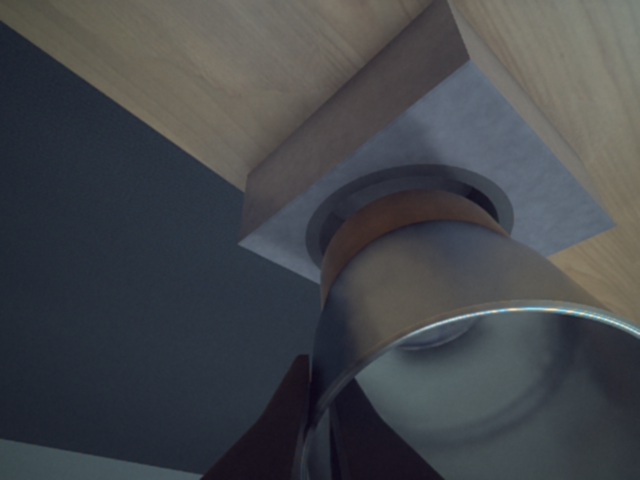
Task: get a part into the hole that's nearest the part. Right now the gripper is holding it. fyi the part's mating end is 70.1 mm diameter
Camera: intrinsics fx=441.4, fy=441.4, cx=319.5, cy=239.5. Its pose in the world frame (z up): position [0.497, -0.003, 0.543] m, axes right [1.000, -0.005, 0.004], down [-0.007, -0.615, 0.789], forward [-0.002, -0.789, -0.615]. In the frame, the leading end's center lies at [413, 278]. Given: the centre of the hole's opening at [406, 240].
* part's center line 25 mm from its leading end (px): [429, 315]
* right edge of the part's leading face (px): [508, 259]
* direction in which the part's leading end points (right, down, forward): [0.00, -0.39, 0.92]
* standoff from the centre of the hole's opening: 23.1 mm
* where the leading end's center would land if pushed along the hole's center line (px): [406, 230]
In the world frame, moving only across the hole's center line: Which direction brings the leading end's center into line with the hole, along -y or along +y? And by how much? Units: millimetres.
6.5 mm -y
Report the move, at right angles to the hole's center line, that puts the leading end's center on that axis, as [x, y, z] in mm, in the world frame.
[1.2, -6.5, 0.0]
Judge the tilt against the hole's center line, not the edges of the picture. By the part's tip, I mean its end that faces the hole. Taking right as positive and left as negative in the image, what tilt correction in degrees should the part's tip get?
6.8°
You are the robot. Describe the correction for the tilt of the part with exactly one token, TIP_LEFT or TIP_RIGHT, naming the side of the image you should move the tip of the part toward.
TIP_RIGHT
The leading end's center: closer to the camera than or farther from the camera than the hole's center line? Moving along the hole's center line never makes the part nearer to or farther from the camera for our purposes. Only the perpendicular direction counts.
closer
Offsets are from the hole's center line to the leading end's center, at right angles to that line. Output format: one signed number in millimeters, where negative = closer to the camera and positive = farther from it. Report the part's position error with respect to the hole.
-6.6
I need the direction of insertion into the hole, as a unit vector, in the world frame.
[0.00, 0.00, -1.00]
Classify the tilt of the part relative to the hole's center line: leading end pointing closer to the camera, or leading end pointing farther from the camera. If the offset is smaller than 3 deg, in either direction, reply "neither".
farther
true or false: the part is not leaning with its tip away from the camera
false
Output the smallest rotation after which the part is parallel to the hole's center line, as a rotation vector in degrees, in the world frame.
[29, 0, 0]
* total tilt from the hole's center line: 29.0 deg
